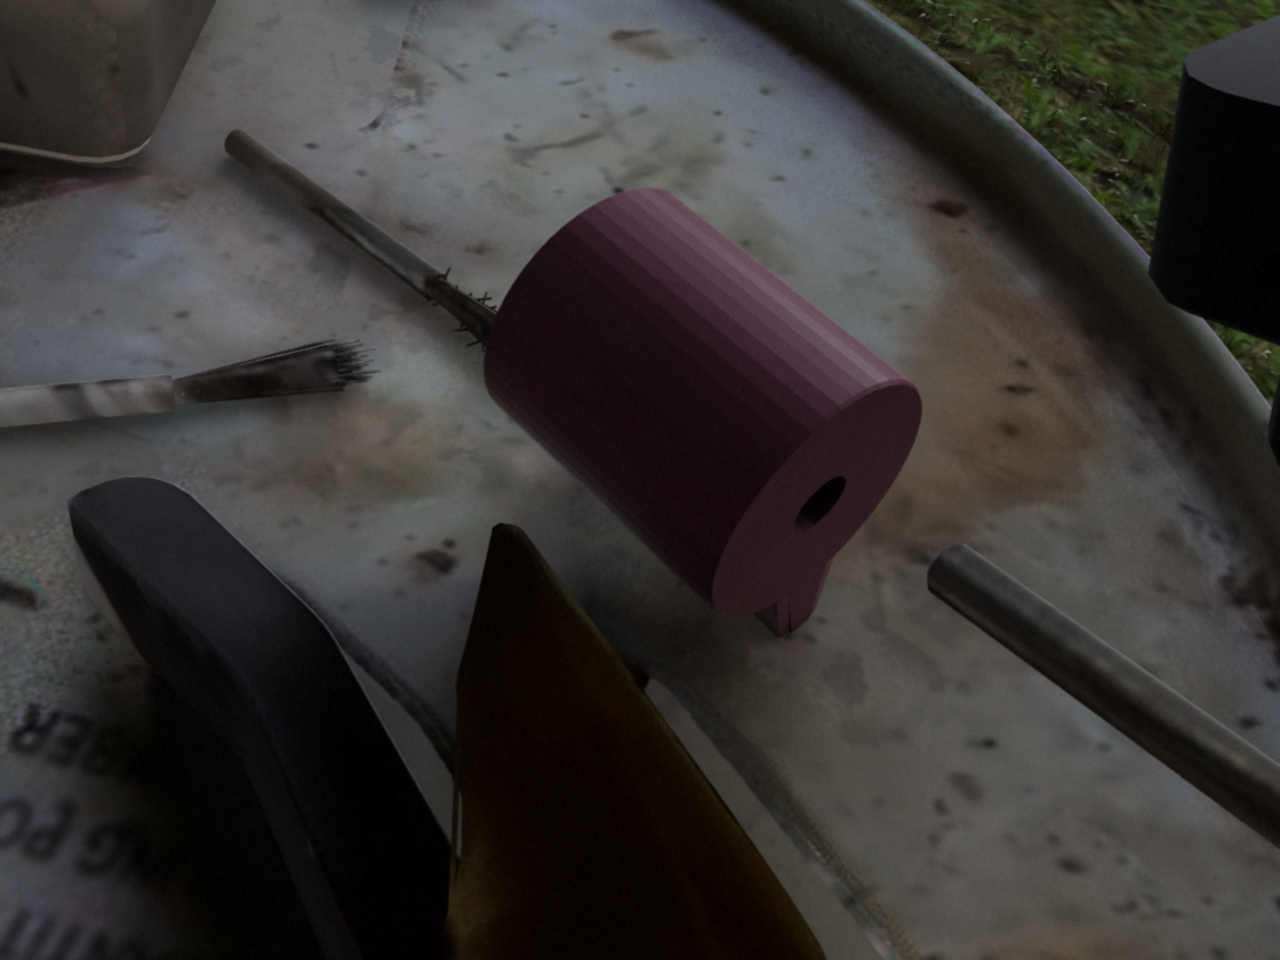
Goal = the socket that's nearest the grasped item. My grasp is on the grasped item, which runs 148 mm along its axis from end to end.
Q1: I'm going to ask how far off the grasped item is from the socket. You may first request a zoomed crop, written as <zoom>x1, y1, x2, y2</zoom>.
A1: <zoom>710, 350, 1160, 800</zoom>
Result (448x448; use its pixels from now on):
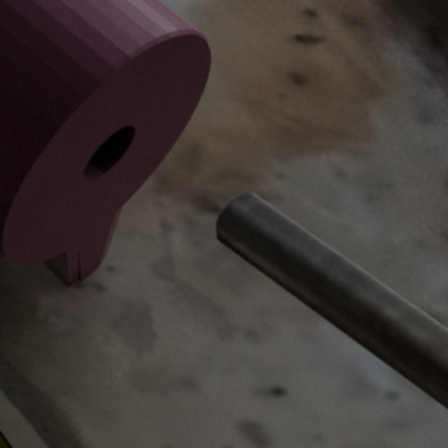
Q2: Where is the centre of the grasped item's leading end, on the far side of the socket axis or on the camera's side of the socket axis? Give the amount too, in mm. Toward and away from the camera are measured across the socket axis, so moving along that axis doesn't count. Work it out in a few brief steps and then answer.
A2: Leading end at [229, 211], socket at [109, 153]
Gap along the axis ≈ 19.5 mm
Pushed straight in, it lands at [119, 118]
Its miss has a component of 15.9 px towards the camera
Scale that way ≈ 2.53 px/mm
Offset = 15.9 / 2.53 = 6.3 mm
Final answer: 6.3 mm to the camera's side
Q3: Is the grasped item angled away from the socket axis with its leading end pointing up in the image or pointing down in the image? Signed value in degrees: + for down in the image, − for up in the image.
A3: 3
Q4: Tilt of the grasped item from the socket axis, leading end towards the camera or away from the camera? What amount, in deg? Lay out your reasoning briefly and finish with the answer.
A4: If it were straight, the grasped item would be seen about 75° from end-on
It's seen about 67° from end-on
Its rear end leans 75 - 67 = 8° towards the camera, so its leading end points away from the camera
Final answer: 8° away
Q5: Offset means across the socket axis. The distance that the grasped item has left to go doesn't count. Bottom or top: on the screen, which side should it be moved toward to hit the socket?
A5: bottom
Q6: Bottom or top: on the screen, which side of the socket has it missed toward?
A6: top
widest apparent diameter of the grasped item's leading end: 59 px
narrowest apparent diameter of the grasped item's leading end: 24 px
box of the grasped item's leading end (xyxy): [208, 187, 249, 235]
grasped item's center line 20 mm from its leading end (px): [353, 306]
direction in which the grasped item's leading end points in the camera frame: [-0.63, -0.54, 0.56]
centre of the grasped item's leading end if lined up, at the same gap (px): [215, 245]
